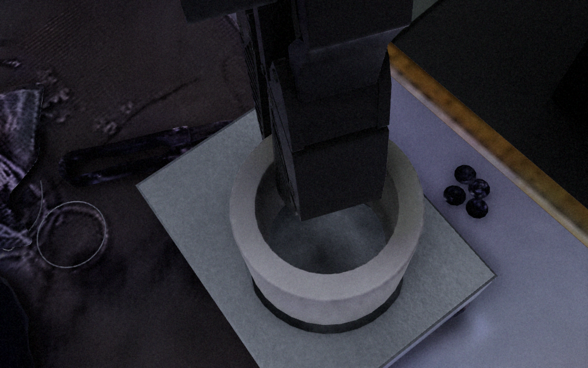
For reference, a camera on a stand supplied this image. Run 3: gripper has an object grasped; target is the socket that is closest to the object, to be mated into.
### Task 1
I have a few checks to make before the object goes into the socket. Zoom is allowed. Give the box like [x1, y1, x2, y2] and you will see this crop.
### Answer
[190, 40, 490, 340]
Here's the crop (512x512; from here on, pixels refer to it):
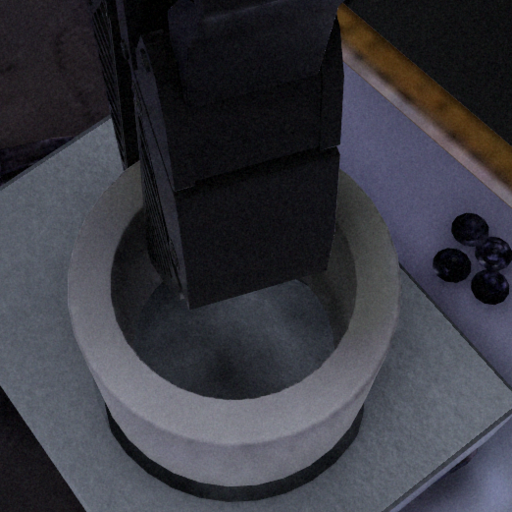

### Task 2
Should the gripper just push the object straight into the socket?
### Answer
Yes. It's lined up and straight, so guide it straight in.

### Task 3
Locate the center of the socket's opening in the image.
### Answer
(233, 357)

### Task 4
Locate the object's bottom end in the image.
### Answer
(233, 347)

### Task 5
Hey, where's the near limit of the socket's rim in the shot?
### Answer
(234, 502)

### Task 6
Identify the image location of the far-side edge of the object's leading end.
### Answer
(232, 220)

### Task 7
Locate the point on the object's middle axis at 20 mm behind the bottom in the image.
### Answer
(233, 320)

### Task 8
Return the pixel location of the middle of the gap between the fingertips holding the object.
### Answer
(197, 201)

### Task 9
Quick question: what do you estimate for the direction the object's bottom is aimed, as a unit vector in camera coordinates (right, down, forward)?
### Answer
[0.05, 0.38, 0.92]

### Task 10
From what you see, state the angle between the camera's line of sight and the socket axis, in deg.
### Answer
17 deg

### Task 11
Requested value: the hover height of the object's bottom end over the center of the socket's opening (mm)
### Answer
7.5 mm

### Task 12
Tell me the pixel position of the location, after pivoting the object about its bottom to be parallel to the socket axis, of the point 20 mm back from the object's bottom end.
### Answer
(232, 319)

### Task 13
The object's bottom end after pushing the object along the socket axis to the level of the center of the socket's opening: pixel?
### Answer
(233, 356)
